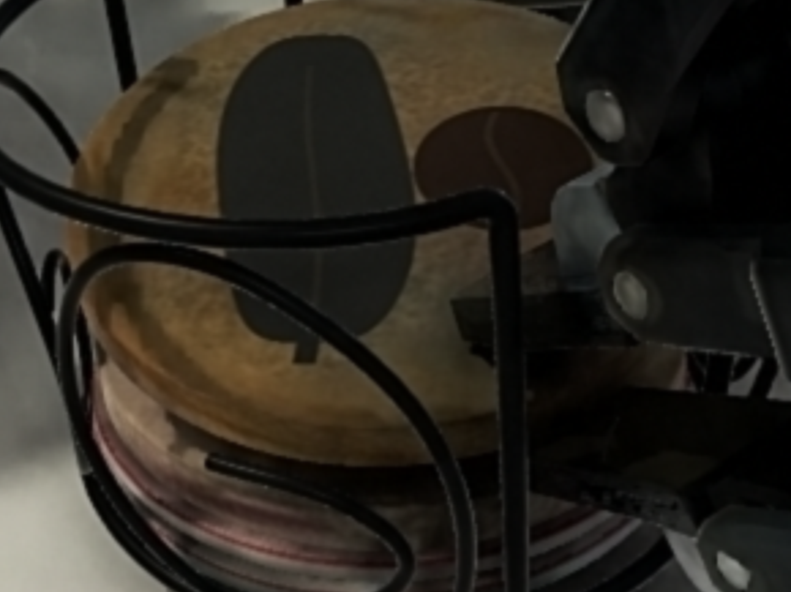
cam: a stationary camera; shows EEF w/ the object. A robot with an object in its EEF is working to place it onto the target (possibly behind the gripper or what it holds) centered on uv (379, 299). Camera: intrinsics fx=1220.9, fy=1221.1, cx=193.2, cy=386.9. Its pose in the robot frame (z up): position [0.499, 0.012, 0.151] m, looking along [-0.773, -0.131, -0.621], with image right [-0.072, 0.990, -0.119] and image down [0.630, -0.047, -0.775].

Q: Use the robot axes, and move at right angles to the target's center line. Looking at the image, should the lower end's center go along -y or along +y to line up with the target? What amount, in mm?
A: 0.0 mm
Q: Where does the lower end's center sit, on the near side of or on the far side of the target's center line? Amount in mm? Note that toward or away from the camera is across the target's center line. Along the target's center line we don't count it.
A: Far side, 0.6 mm
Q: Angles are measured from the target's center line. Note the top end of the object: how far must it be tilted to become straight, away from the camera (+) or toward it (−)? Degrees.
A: 11°
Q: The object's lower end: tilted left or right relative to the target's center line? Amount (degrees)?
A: Left, 1 degree
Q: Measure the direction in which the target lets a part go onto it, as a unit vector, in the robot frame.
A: [0.00, 0.00, -1.00]
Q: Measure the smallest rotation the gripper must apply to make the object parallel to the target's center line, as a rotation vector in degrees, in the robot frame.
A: [1, -11, 0]
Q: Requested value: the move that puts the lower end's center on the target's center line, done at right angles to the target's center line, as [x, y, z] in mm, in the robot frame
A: [0.6, 0.0, 0.0]
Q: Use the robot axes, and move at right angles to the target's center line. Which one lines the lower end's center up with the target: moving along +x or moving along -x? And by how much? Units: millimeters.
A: +x, 0.6 mm
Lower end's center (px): x=377, y=218
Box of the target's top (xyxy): [94, 157, 686, 506]
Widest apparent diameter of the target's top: 593 px
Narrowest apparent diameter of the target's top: 348 px
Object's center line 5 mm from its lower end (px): x=377, y=195
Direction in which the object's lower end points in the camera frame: [0.11, 0.64, 0.76]
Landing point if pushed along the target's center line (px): x=379, y=297
